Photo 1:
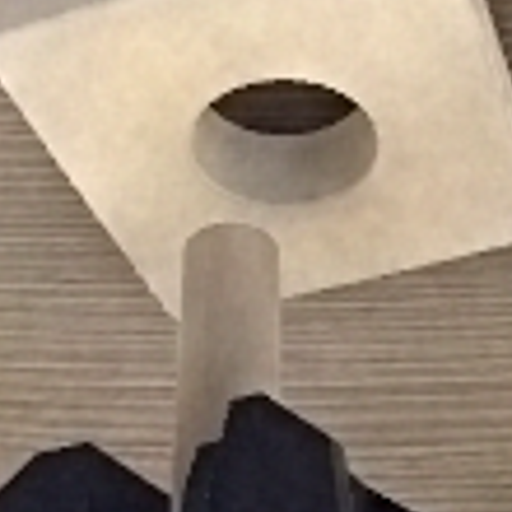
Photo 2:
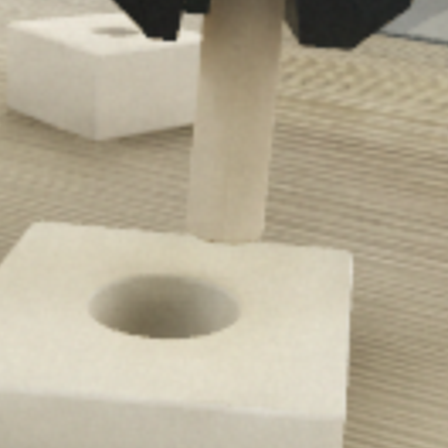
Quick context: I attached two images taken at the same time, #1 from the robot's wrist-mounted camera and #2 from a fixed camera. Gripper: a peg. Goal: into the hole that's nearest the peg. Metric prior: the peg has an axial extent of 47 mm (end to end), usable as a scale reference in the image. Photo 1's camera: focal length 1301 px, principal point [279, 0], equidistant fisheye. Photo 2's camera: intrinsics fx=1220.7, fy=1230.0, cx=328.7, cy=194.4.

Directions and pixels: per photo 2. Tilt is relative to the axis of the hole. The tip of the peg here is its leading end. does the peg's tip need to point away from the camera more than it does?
yes
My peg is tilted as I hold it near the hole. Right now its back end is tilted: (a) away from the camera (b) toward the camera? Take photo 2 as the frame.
a
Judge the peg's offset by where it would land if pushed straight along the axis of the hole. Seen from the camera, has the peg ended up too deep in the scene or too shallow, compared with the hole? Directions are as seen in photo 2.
Too deep
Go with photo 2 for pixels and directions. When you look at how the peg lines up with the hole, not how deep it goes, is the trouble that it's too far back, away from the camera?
Yes
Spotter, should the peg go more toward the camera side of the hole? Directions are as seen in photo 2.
Yes
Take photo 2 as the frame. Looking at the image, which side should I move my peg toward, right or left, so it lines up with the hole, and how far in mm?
Left, 6.4 mm
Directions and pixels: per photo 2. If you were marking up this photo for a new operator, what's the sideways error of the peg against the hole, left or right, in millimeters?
Right, 6.4 mm
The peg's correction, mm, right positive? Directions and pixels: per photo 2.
-6.4 mm
